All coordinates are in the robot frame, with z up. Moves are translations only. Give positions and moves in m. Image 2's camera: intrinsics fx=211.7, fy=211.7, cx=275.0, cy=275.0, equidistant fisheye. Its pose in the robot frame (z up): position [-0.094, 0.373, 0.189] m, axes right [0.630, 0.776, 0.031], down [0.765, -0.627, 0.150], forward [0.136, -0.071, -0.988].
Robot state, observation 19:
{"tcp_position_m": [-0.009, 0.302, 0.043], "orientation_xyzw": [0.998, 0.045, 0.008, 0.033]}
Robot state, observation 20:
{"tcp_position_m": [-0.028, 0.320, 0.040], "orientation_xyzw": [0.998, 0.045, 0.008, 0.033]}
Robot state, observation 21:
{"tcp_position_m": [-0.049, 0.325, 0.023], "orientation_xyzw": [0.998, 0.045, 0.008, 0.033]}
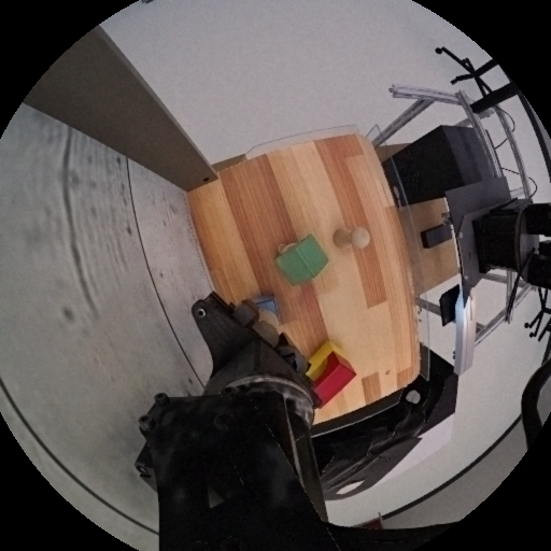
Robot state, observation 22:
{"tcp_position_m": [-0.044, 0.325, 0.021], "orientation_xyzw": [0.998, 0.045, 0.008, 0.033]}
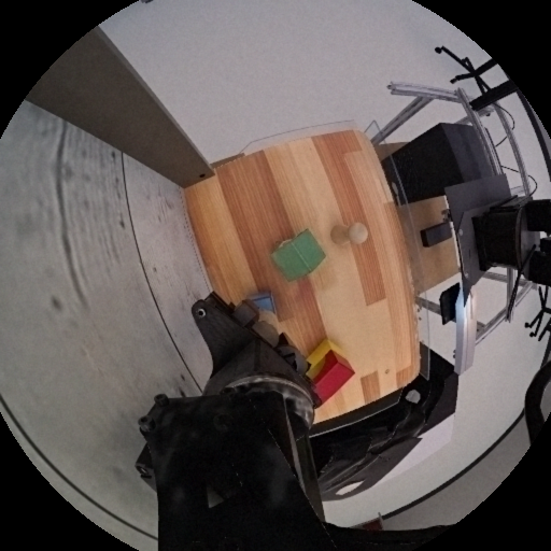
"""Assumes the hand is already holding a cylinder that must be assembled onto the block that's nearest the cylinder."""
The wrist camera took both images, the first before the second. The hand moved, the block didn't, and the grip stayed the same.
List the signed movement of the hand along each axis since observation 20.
[-0.016, 0.005, -0.019]
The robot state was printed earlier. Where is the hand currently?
[-0.044, 0.325, 0.021]
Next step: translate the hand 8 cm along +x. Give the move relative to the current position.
[0.080, 0.000, 0.000]
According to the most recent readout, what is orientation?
[0.998, 0.045, 0.008, 0.033]
